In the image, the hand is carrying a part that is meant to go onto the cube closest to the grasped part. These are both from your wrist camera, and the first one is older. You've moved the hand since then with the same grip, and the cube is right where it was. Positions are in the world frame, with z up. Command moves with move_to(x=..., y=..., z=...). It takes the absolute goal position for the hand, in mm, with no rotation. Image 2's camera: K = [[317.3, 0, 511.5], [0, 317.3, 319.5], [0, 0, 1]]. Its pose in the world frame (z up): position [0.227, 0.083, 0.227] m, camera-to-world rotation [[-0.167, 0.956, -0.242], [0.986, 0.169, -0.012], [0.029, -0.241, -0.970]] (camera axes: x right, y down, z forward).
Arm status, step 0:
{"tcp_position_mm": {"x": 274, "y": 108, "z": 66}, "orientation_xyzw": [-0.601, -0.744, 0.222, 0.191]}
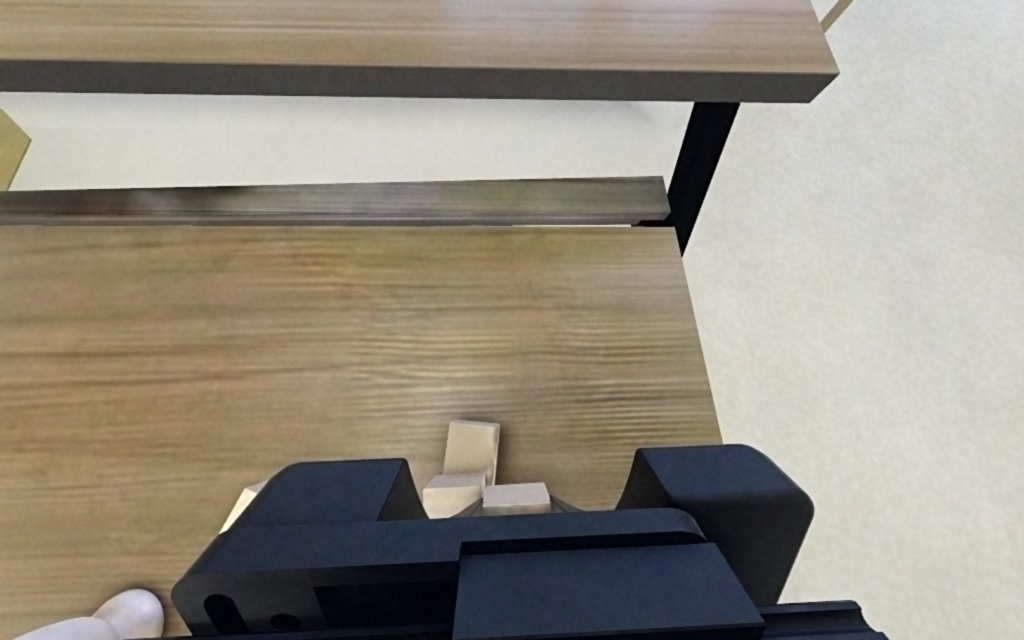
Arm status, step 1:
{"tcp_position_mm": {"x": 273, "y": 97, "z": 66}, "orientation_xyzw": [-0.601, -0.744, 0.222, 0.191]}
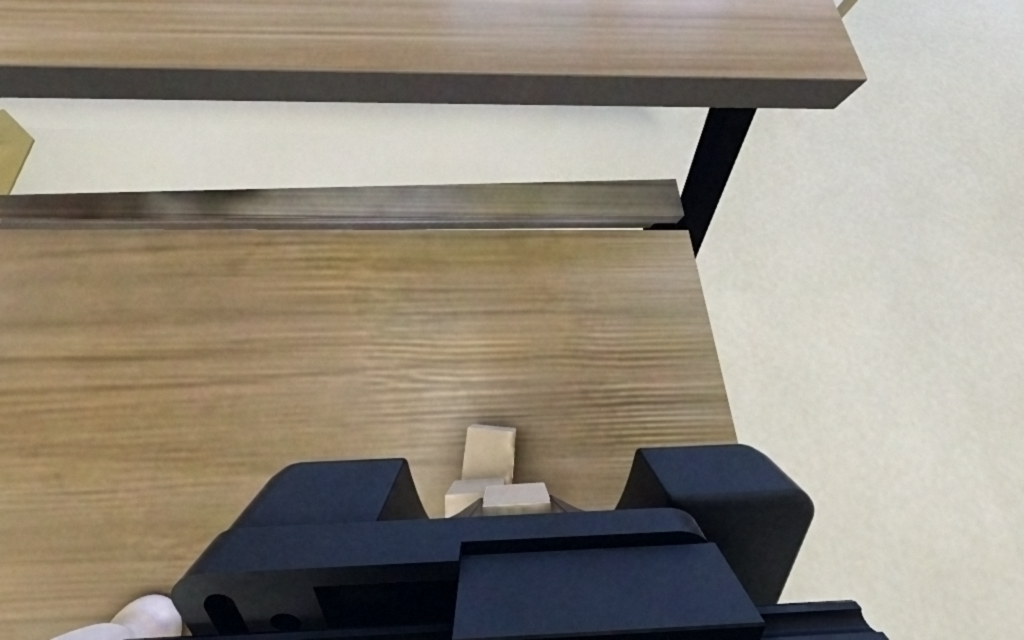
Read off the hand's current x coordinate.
273 mm

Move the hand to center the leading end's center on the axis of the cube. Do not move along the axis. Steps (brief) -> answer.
Now at {"x": 273, "y": 97, "z": 66}
Move by {"x": 8, "y": -19, "z": 0}
x: 273 + 8 = 281
y: 97 - 19 = 78
z: 66 + 0 = 66
Answer: move_to(x=281, y=78, z=66)

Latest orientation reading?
[-0.601, -0.744, 0.222, 0.191]
